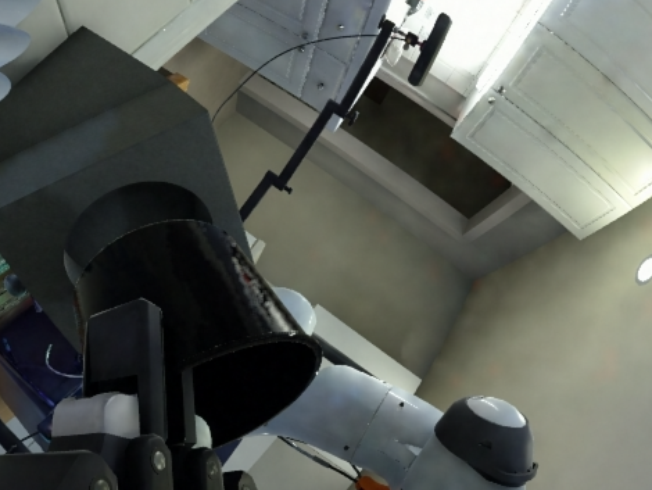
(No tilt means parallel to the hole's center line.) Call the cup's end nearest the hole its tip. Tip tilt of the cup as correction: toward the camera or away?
As correction, the tip should be tilted 5° away from the camera.
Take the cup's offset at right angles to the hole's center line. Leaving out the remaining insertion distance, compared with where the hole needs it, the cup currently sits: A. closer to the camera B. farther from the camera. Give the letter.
A
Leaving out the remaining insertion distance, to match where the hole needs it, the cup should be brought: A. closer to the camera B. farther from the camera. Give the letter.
B
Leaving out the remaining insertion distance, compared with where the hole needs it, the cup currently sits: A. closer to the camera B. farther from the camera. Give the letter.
A
